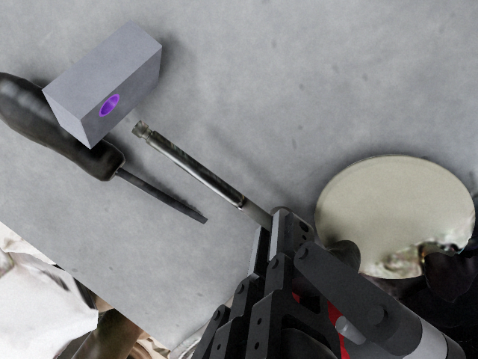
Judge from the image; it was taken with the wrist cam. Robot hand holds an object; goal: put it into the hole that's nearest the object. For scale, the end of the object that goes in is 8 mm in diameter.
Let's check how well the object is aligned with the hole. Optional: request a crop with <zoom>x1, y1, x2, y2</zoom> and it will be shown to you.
<zoom>50, 50, 180, 180</zoom>
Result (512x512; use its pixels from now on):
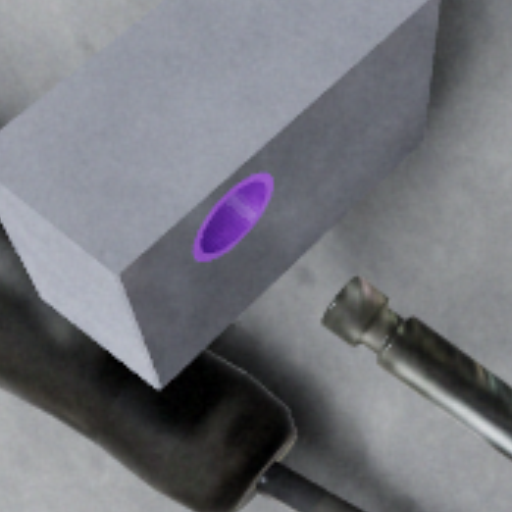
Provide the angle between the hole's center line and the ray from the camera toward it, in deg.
70°
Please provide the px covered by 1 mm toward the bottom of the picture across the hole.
7.9
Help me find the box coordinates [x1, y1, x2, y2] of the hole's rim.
[200, 180, 266, 253]
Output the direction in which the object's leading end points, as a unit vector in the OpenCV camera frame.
[-0.79, -0.58, -0.20]
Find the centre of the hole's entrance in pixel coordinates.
(234, 217)
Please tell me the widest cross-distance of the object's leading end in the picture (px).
63 px
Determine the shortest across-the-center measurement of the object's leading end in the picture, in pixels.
9 px
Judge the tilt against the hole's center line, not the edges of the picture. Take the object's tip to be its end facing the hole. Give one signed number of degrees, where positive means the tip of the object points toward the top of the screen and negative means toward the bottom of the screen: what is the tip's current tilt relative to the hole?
-3
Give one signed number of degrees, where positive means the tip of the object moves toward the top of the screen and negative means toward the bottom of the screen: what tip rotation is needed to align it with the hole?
3
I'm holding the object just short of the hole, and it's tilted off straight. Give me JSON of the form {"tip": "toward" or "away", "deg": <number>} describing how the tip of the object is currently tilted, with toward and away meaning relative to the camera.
{"tip": "toward", "deg": 7}
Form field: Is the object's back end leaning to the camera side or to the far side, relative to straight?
The back end leans 7° to the far side.
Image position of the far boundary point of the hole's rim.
(247, 228)
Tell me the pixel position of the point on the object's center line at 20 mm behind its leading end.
(469, 393)
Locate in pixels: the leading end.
(338, 298)
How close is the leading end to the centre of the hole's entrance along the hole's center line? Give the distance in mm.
16.5 mm
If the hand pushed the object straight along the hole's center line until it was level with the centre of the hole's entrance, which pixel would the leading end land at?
(235, 215)
